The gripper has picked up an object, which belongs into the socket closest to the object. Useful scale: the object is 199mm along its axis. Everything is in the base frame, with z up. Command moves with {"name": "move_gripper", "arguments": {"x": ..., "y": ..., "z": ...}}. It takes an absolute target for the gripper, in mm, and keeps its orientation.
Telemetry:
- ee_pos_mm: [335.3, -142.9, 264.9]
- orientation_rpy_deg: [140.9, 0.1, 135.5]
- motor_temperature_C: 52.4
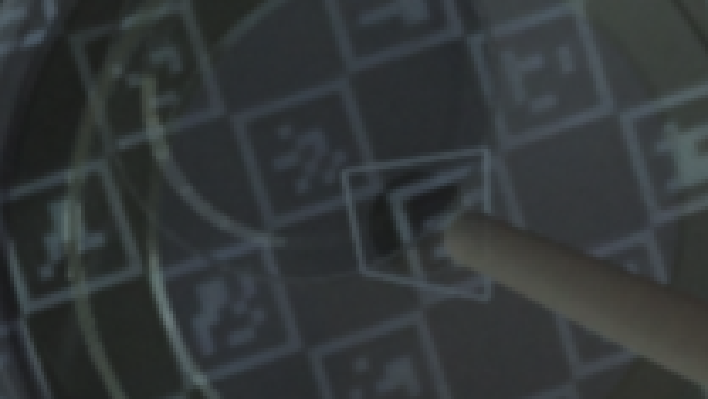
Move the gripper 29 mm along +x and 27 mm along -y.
{"name": "move_gripper", "arguments": {"x": 364.3, "y": -169.9, "z": 264.9}}
